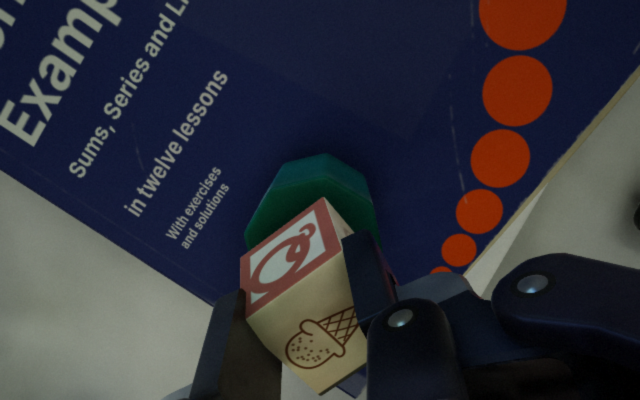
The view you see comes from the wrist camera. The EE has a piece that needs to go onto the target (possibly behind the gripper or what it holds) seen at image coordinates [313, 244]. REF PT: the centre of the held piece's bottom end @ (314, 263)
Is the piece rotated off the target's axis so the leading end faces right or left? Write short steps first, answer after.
Leading end at (314, 263)
20 mm back along its center line: (325, 306)
If it were straight, that would be at (312, 294)
The difference has a component of 13.5 px right
At about 4.08 px/mm, that's 13.5 / 4.08 = 3.3 mm
Its rear end leans asin(3.3 / 20) = 9° that way, so its leading end points left
Answer: left
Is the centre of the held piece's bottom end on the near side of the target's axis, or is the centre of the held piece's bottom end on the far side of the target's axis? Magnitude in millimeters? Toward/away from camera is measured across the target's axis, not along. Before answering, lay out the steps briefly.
Leading end at (314, 263), target at (313, 244)
Gap along the axis ≈ 4.1 mm
Pushed straight on, it lands at (315, 258)
Its miss has a component of 13.4 px to the far side
Scale that way ≈ 3.26 px/mm
Offset = 13.4 / 3.26 = 4.1 mm
Answer: 4.1 mm to the far side
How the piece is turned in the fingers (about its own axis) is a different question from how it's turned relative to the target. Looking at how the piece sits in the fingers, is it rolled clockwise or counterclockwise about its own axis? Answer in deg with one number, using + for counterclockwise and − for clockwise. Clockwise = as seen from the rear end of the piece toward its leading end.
11
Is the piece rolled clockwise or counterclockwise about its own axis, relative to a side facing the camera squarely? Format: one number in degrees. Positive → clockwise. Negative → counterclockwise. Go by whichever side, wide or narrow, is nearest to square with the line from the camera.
-25
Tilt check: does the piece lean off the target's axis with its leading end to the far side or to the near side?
near side
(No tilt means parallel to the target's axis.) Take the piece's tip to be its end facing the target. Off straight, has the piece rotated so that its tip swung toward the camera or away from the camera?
Toward the camera
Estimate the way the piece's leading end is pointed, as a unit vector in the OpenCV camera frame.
[-0.14, -0.42, 0.90]
